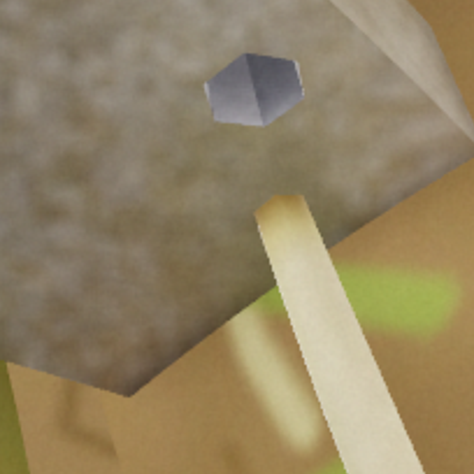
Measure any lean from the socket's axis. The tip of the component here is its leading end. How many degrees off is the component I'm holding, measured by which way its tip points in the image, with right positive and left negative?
-5.8°

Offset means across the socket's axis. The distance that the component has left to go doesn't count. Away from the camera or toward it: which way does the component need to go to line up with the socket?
toward
